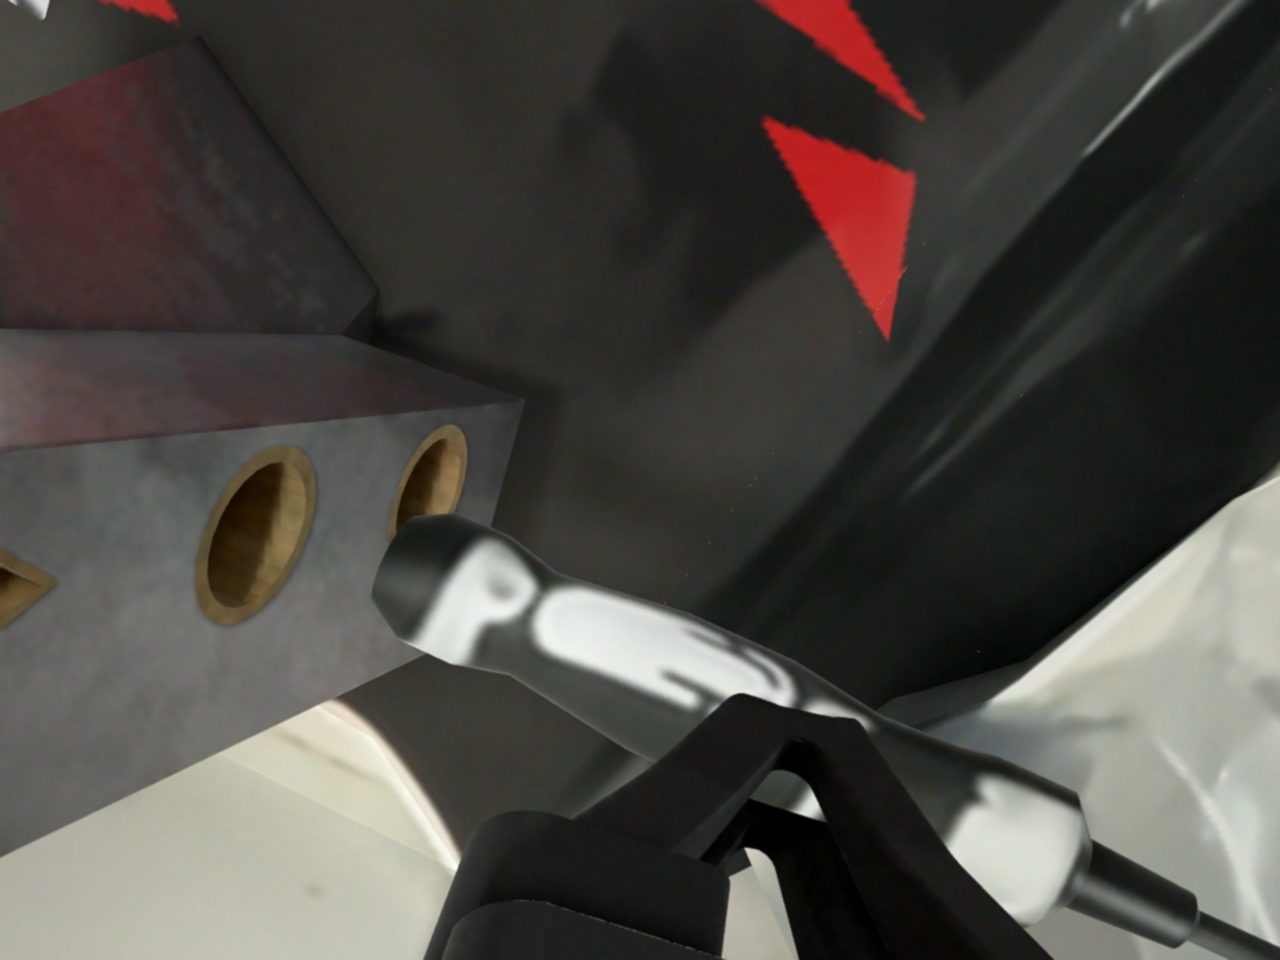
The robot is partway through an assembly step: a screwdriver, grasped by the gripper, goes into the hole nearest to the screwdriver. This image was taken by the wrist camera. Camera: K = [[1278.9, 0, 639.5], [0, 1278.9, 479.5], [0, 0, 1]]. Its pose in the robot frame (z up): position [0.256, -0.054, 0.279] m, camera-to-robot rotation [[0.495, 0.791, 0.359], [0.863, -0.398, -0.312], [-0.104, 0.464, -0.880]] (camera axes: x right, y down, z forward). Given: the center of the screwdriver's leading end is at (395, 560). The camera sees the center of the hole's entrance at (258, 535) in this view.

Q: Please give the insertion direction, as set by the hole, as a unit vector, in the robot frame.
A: [-0.61, -0.74, -0.29]
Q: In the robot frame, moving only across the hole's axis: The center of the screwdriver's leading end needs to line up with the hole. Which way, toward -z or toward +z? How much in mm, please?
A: +z, 6.8 mm
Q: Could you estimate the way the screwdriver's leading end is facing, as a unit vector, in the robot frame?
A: [-0.73, -0.66, -0.18]
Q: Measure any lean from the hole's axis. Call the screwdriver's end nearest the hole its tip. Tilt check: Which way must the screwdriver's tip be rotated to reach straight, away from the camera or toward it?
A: The tip must be rotated 9.8° away from the camera.
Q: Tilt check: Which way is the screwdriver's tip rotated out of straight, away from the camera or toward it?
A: The tip is rotated 9.8° toward the camera.
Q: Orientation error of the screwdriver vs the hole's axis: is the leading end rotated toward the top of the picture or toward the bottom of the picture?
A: up
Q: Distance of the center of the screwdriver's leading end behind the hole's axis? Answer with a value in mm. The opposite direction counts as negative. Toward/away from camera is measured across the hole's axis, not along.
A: 6.0
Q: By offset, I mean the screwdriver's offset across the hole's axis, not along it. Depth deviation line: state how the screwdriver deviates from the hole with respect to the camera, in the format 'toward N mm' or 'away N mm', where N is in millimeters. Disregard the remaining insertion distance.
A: away 6.0 mm
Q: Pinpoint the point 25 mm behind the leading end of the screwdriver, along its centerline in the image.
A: (551, 631)
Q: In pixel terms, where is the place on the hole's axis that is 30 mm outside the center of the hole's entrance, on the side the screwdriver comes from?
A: (440, 608)
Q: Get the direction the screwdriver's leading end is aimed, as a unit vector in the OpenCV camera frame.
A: [-0.91, -0.40, 0.11]
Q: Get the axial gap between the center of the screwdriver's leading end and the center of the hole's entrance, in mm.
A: 18.4 mm
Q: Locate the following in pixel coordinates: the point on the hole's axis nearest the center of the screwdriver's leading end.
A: (368, 579)
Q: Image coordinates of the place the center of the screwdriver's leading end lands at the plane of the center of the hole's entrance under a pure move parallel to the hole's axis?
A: (289, 518)
